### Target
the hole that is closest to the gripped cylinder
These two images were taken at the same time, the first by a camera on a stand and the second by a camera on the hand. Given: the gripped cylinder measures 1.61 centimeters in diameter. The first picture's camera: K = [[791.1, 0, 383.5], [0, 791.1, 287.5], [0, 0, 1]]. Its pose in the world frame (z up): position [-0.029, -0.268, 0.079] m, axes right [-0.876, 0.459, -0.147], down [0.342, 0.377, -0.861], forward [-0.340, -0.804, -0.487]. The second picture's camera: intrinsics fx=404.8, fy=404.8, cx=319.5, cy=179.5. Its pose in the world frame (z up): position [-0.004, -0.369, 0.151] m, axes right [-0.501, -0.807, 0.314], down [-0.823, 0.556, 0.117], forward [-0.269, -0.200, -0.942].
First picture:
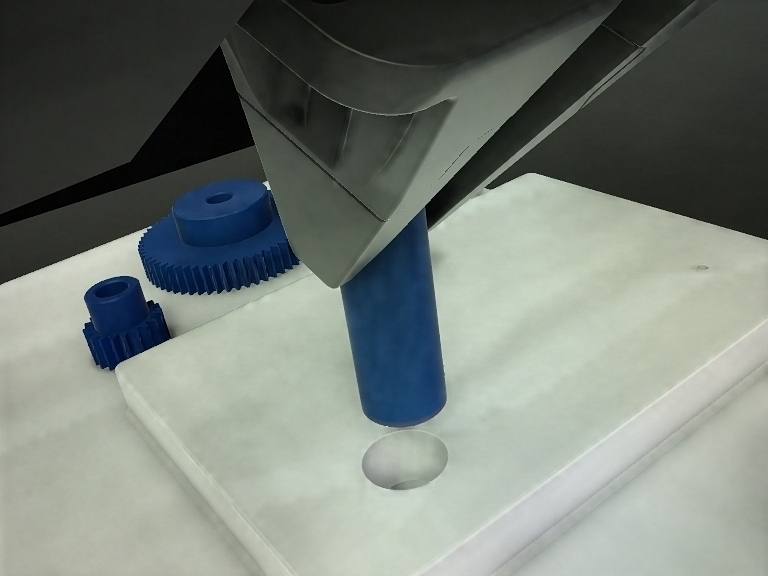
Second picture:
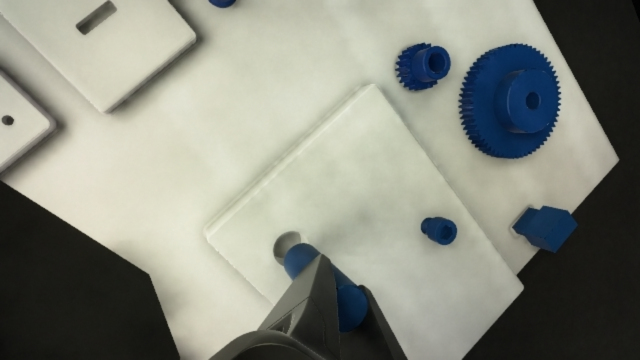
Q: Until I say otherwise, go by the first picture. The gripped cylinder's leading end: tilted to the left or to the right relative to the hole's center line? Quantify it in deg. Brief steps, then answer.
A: Leading end at [404, 402]
30 mm back along its center line: [383, 260]
If it were straight, that would be at [380, 262]
The difference has a component of 3.1 px to the right
At about 5.89 px/mm, that's 3.1 / 5.89 = 0.5 mm
Its rear end leans asin(0.5 / 30) = 1° that way, so its leading end points to the left
So: Left, 1 degree
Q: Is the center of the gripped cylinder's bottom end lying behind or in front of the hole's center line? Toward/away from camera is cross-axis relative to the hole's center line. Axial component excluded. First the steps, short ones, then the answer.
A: The first picture: leading end at [404, 402], hole at [404, 458]
The second picture: leading end at [301, 260], hole at [291, 249]
Let g be the gap along the axis, d the offset away from the first picture's camera, and s the offset to the right in the first picture
s ≈ 1.8 mm
In the first picture it looks 10.1 mm out along the axis: 0.75 g + 0.66 d = 10.1
In the second picture it looks -0.1 mm across the axis (right is positive): 0.87 d - 0.5 s = -0.1
Solving: g = 12.7 mm, d = 0.9 mm
So: Behind
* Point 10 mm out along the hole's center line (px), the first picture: [397, 418]
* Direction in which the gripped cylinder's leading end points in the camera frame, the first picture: [0.13, 0.87, 0.47]
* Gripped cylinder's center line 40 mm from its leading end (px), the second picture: [335, 298]
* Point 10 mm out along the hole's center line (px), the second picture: [297, 255]
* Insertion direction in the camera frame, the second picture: [-0.31, -0.12, 0.94]
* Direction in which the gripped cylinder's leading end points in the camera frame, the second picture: [-0.33, -0.13, 0.93]
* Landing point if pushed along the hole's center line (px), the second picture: [293, 252]
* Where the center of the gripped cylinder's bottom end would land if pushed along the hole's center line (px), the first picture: [413, 453]
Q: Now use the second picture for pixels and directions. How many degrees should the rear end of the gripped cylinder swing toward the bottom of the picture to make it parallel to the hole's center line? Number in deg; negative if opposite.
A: -1
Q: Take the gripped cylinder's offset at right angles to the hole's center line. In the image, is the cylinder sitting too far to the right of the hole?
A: Yes
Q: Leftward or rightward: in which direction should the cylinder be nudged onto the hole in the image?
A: Leftward
